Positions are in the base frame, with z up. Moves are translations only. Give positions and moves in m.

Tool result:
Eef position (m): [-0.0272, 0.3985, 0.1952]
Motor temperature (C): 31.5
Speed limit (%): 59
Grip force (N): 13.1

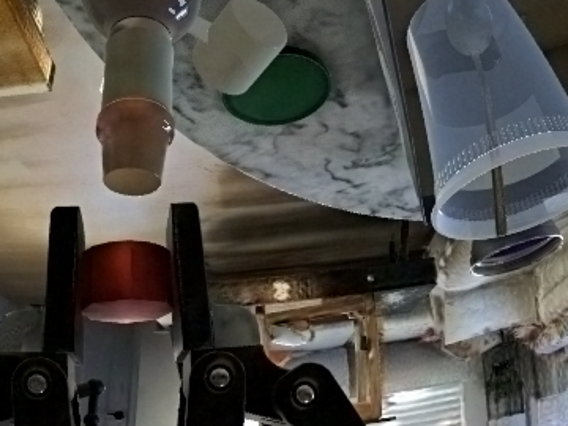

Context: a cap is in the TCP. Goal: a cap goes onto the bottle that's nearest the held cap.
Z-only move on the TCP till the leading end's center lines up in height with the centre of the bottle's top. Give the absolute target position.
[-0.0272, 0.3985, 0.1664]
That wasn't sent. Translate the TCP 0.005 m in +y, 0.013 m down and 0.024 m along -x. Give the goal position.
[-0.0512, 0.4035, 0.1822]
